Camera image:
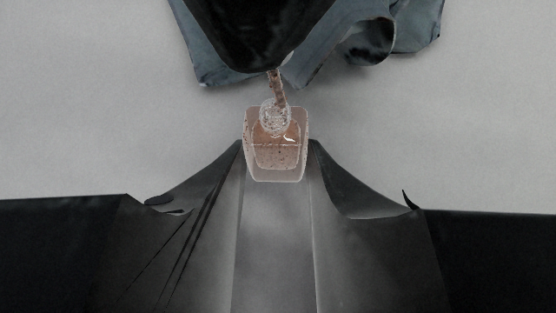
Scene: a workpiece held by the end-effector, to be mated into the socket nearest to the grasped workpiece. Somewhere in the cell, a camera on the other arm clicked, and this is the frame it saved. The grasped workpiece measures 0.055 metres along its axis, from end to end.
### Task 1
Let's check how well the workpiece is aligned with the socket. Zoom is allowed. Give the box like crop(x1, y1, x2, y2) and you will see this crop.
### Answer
crop(230, 70, 330, 170)
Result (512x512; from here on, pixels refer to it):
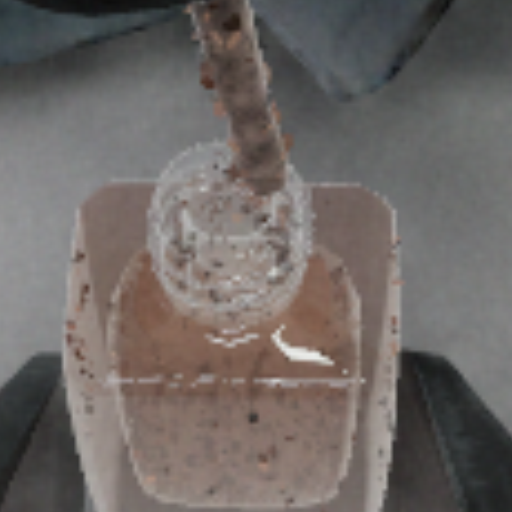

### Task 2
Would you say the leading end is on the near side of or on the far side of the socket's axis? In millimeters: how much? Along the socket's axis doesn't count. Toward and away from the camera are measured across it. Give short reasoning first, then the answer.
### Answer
Leading end at (262, 180), socket at (228, 197)
Gap along the axis ≈ 2.8 mm
Pushed straight in, it lands at (262, 204)
Its miss has a component of 7.2 px to the near side
Scale that way ≈ 11.67 px/mm
Offset = 7.2 / 11.67 = 0.6 mm
So: 0.6 mm to the near side

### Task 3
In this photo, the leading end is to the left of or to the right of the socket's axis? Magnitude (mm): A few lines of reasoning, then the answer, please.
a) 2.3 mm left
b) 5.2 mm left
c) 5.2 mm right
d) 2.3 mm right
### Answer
Leading end at (262, 180), socket at (228, 197)
Gap along the axis ≈ 2.8 mm
Pushed straight in, it lands at (262, 204)
Its miss has a component of 33.2 px right
Scale that way ≈ 14.25 px/mm
Offset = 33.2 / 14.25 = 2.3 mm
So: d

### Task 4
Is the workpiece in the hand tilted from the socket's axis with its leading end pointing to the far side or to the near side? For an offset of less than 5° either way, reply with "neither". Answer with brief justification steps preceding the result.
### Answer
Leading end at (262, 180)
10 mm back along its center line: (236, 84)
If it were straight, that would be at (263, 83)
The difference has a component of 0.3 px to the far side
At about 12.52 px/mm, that's 0.3 / 12.52 = 0.0 mm
Its upper end leans asin(0.0 / 10) = 0° that way
So: neither

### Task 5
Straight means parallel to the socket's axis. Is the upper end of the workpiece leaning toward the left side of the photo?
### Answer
Yes

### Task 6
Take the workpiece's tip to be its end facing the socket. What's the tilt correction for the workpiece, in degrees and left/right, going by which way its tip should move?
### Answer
10° left
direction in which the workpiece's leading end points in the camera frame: [0.17, 0.45, 0.88]
